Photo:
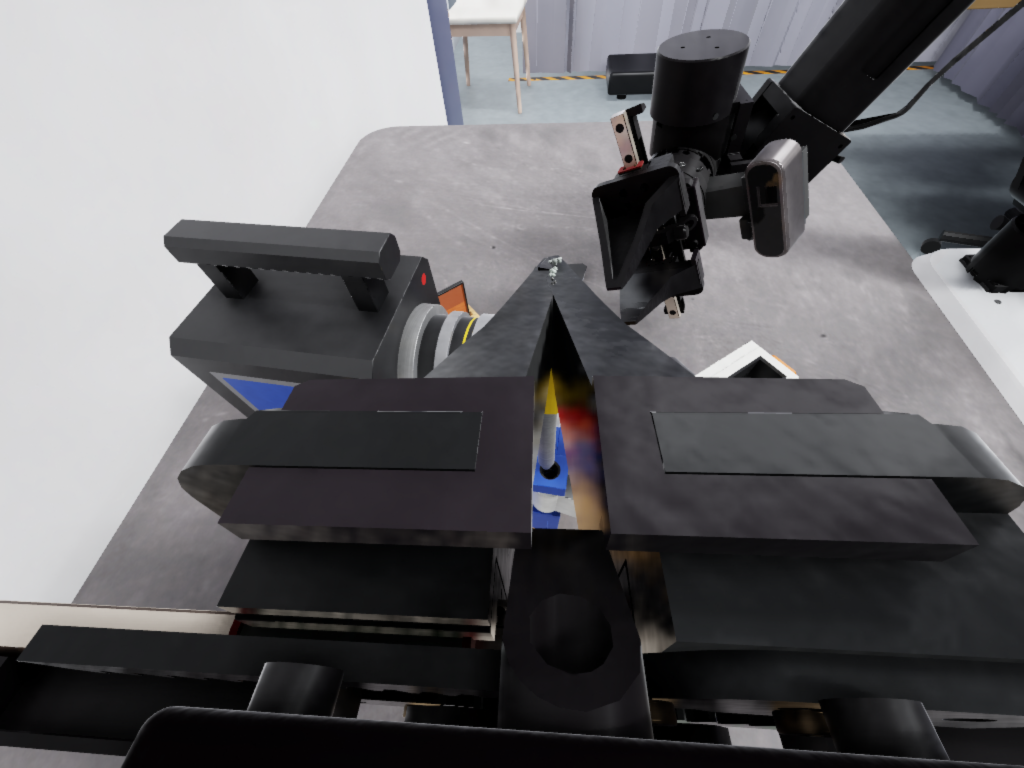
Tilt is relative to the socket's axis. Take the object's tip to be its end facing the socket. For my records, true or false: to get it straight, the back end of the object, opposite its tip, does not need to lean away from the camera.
True
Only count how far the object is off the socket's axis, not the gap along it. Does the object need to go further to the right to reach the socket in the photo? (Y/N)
Y
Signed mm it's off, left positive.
1.8 mm
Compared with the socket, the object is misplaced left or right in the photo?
Left
